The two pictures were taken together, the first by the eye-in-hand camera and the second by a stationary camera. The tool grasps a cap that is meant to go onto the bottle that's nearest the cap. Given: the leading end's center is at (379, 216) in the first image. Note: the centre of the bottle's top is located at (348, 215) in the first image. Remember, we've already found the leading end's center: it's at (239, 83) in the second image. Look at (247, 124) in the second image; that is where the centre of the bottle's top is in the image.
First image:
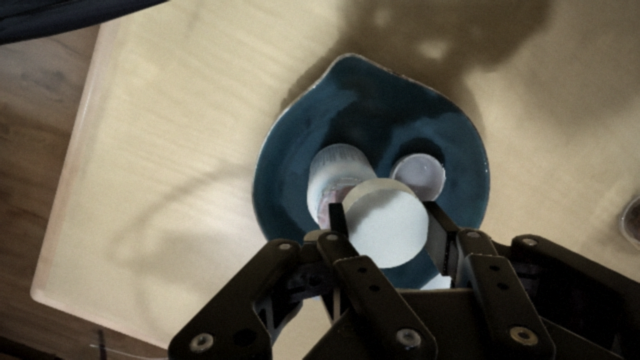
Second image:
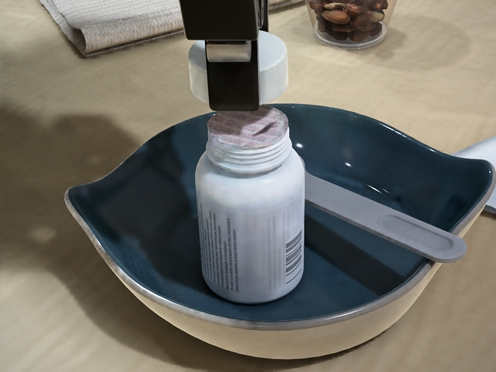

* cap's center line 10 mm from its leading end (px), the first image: (383, 224)
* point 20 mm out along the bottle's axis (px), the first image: (352, 231)
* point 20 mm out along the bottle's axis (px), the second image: (246, 84)
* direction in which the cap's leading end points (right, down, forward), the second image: [0.05, 0.81, 0.59]
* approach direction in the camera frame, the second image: [0.03, 0.81, 0.59]
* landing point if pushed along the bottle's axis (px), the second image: (240, 105)
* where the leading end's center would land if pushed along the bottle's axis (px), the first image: (376, 207)
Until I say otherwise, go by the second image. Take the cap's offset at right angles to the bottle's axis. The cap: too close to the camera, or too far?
Too far
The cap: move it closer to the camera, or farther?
Closer
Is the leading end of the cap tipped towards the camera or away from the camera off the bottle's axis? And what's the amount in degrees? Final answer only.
0°
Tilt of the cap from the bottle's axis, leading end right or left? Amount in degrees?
1° right
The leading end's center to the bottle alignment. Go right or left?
right
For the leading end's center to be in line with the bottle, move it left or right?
right
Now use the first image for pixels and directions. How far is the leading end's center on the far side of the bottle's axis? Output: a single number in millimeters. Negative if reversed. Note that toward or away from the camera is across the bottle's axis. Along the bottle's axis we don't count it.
-0.1
